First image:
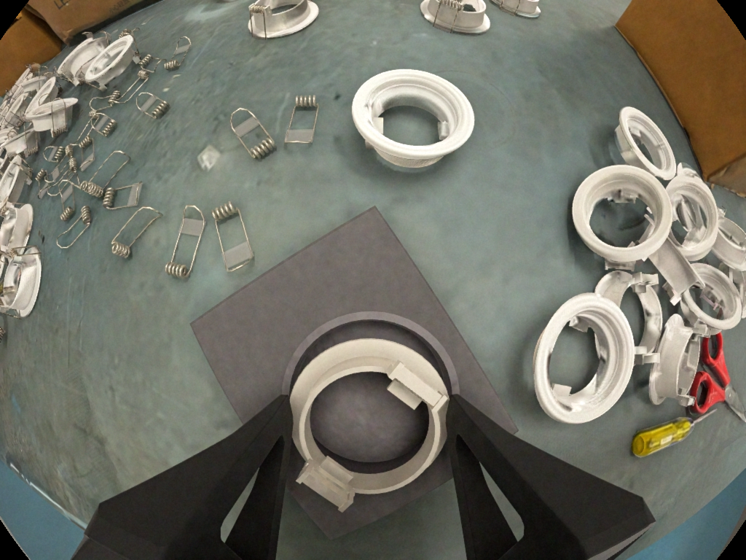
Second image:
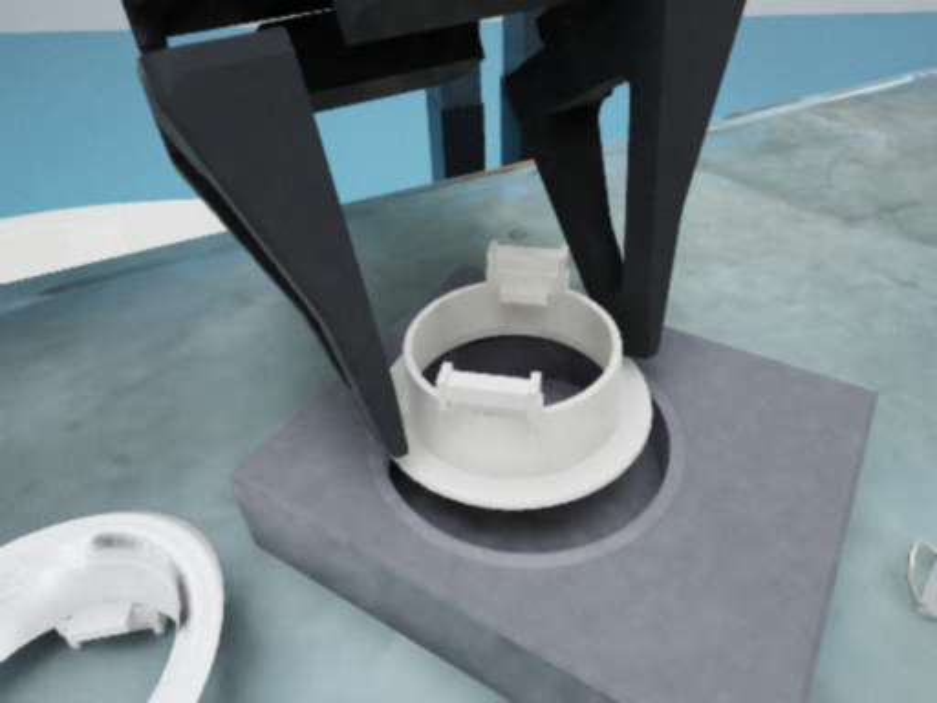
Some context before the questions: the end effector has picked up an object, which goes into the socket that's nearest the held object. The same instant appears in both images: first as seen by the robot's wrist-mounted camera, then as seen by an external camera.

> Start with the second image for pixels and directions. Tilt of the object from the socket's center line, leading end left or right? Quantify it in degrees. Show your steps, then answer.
Leading end at (512, 401)
20 mm back along its center line: (511, 332)
If it were straight, that would be at (512, 333)
The difference has a component of 1.5 px left
At about 4.78 px/mm, that's 1.5 / 4.78 = 0.3 mm
Its rear end leans asin(0.3 / 20) = 1° that way, so its leading end points right
Answer: 1 degree right

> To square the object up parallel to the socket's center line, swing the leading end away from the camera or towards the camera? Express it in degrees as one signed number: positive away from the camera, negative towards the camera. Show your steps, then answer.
If it were straight, the object would be seen about 45° from end-on
It's seen about 46° from end-on
Its rear end leans 46 - 45 = 1° away from the camera, so its leading end points towards the camera
Answer: +1

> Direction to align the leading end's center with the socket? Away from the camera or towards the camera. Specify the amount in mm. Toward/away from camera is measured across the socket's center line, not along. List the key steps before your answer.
The second image: leading end at (512, 401), socket at (523, 428)
The first image: leading end at (369, 418), socket at (370, 401)
Let g be the gap along the axis, d the offset away from the second image's camera, and s the offset to the right in the second image
s ≈ -2.7 mm
In the second image it looks 6.2 mm out along the axis: 0.68 g + 0.73 d + 0.01 s = 6.2
In the first image it looks 6.7 mm out along the axis: 0.22 g + 0.84 d - 0.49 s = 6.7
Solving: g = 3.2 mm, d = 5.6 mm
Answer: 5.6 mm towards
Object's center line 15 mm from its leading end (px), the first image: (369, 431)
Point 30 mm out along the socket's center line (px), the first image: (370, 423)
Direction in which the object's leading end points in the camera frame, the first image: [-0.01, 0.15, 0.99]
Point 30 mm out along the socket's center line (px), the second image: (526, 323)
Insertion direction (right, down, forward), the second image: [0.04, 0.76, 0.65]
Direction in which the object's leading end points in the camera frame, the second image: [0.05, 0.77, 0.64]
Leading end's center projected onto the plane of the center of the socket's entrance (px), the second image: (512, 410)
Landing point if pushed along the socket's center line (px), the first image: (369, 416)
